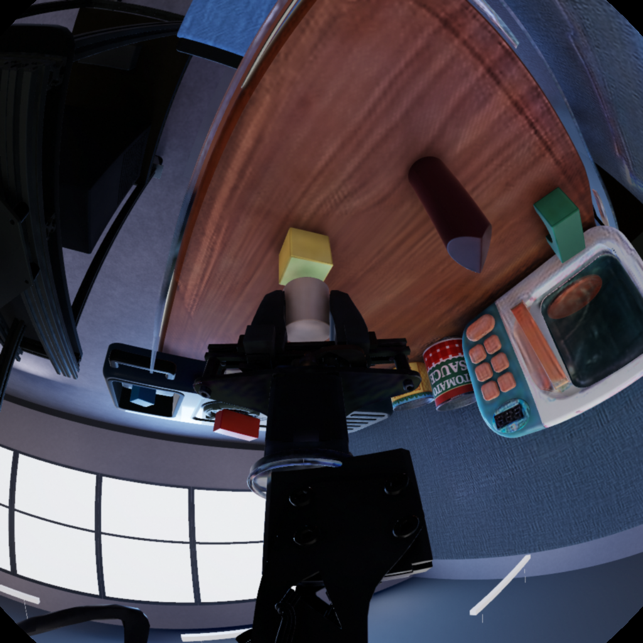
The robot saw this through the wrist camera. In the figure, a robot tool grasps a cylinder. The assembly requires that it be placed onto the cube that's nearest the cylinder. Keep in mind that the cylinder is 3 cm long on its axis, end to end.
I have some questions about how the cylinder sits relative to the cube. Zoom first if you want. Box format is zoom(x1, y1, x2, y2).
zoom(260, 210, 390, 340)
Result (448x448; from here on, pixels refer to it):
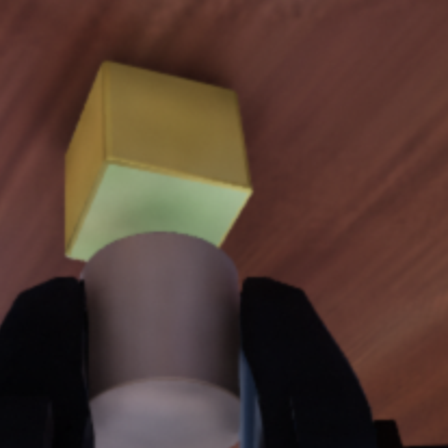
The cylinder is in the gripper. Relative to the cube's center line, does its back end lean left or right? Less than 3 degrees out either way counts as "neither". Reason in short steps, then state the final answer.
Leading end at (158, 282)
30 mm back along its center line: (163, 425)
If it were straight, that would be at (169, 423)
The difference has a component of 6.3 px left
At about 6.03 px/mm, that's 6.3 / 6.03 = 1.0 mm
Its back end leans asin(1.0 / 30) = 2° that way, so its leading end points right
=> neither
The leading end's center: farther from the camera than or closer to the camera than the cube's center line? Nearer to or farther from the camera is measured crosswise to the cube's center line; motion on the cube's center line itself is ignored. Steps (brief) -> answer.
Leading end at (158, 282), cube at (156, 225)
Gap along the axis ≈ 17.4 mm
Pushed straight on, it lands at (153, 212)
Its miss has a component of 12.9 px closer to the camera
Scale that way ≈ 3.48 px/mm
Offset = 12.9 / 3.48 = 3.7 mm
=> closer
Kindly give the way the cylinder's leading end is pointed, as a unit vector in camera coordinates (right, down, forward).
[-0.05, -0.85, 0.53]
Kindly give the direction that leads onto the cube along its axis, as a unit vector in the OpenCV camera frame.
[-0.09, -0.83, 0.55]
